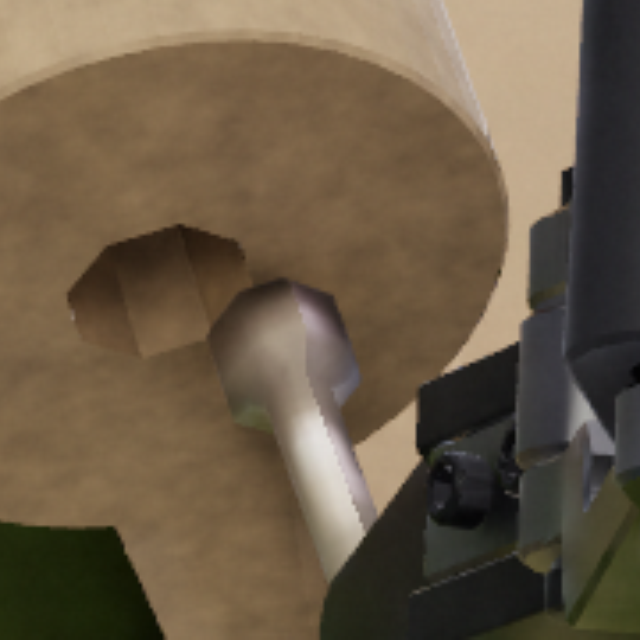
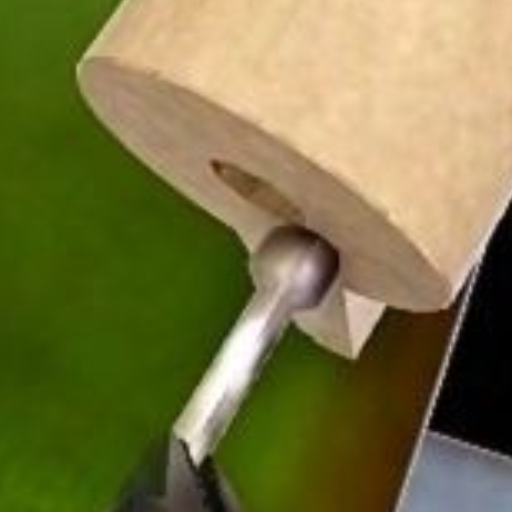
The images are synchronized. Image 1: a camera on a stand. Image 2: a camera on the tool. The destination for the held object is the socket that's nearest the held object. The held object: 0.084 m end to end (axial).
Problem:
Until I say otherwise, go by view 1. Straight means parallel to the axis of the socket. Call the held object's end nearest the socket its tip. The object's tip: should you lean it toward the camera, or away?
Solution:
toward

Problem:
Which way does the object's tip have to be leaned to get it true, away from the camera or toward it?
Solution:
Toward

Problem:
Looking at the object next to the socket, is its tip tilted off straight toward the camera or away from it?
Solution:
Its tip is tilted off away from the camera.

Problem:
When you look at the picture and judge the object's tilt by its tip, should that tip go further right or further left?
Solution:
The tip should go further right.

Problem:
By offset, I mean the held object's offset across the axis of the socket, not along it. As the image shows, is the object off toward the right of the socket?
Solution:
Yes

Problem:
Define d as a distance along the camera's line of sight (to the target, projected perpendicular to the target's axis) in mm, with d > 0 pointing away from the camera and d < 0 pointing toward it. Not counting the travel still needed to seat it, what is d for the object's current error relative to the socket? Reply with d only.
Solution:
6.2
